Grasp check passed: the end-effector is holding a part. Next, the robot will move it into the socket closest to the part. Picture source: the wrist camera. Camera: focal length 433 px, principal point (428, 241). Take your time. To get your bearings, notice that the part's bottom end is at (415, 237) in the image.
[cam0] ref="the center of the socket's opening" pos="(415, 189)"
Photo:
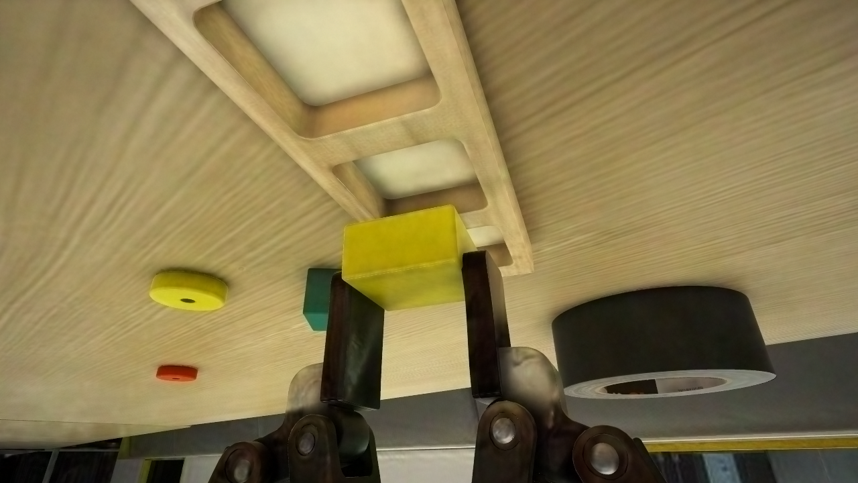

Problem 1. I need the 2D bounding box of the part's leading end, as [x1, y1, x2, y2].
[343, 202, 478, 265]
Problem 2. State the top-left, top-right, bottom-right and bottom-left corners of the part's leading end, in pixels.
(343, 223), (453, 202), (478, 250), (386, 265)
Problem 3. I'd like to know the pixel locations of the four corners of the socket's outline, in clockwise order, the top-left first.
(326, 167), (459, 135), (490, 208), (383, 228)
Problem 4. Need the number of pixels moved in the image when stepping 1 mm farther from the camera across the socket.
1.8
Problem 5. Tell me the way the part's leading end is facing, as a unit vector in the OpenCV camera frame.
[-0.03, -0.89, 0.45]
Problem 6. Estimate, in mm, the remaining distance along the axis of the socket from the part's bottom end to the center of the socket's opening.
16 mm
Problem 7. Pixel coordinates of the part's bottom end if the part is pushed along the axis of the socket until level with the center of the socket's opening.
(415, 192)
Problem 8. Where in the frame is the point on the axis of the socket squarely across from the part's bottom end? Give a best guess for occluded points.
(415, 235)
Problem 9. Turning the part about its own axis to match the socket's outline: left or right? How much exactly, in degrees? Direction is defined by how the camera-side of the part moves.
left, 1 degree
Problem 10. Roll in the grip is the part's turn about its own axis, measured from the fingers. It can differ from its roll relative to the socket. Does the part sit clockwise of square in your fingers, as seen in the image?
Yes
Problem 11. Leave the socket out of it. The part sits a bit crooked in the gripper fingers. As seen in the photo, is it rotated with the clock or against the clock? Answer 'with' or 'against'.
with
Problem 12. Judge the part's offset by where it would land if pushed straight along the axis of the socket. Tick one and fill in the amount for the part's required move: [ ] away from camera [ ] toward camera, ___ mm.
Toward camera, 2 mm
